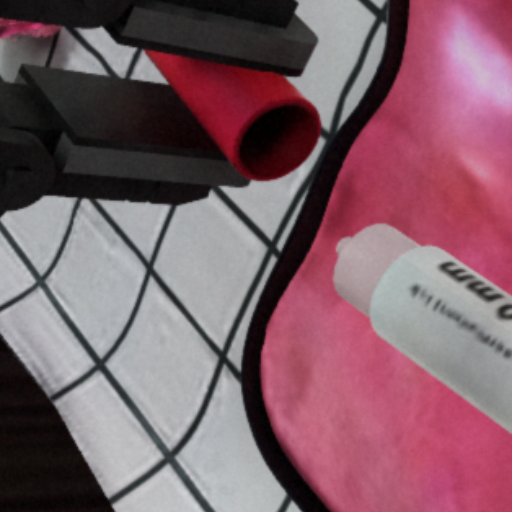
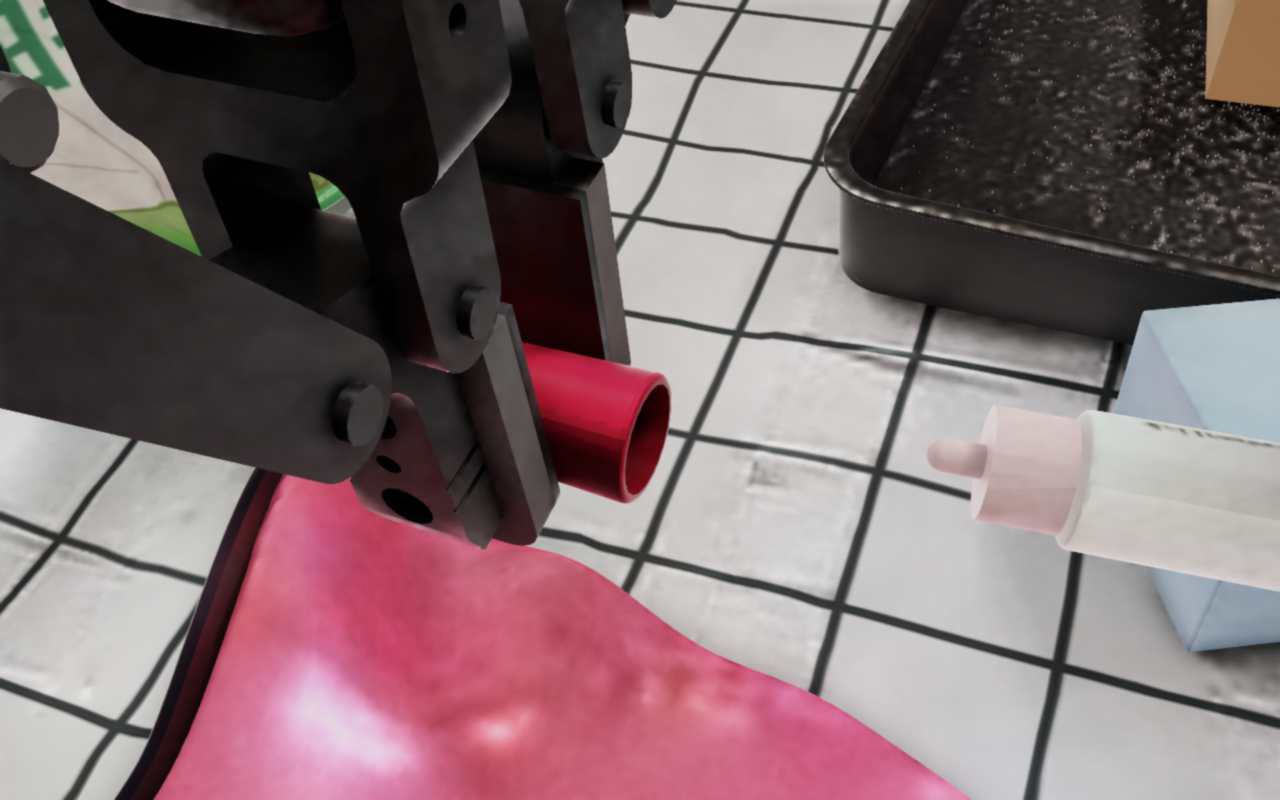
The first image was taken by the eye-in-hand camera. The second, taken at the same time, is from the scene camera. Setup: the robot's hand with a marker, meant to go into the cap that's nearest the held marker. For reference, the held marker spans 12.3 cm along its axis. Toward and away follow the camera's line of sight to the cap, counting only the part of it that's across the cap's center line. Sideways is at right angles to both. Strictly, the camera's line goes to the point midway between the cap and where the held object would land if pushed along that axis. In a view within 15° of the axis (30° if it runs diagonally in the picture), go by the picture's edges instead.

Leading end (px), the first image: x=341, y=243
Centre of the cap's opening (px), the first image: x=278, y=141
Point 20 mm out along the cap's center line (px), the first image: x=340, y=210
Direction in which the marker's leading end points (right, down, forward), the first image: [-0.72, -0.44, 0.53]
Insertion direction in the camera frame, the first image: [-0.61, -0.57, 0.56]
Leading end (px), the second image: x=926, y=451
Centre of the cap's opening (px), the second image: x=648, y=439
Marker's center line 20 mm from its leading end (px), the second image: x=1117, y=487
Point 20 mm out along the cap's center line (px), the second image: x=807, y=483
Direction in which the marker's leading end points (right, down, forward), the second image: [-0.97, -0.18, 0.15]
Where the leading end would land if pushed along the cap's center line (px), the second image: x=647, y=379
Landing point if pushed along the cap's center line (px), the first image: x=236, y=125
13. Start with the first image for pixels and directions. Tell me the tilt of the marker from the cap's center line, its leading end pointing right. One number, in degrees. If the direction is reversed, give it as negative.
-10
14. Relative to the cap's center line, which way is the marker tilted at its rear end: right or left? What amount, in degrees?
10 degrees right
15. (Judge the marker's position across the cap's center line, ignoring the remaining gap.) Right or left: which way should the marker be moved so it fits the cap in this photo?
right
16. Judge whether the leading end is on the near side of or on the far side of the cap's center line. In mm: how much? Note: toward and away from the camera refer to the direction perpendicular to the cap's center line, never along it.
9 mm to the near side
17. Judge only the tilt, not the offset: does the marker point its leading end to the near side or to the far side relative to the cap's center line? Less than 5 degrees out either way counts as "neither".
neither
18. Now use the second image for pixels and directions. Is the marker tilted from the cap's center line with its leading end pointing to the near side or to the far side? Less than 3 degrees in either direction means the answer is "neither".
Near side
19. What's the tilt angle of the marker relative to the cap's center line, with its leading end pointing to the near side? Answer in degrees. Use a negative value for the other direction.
9
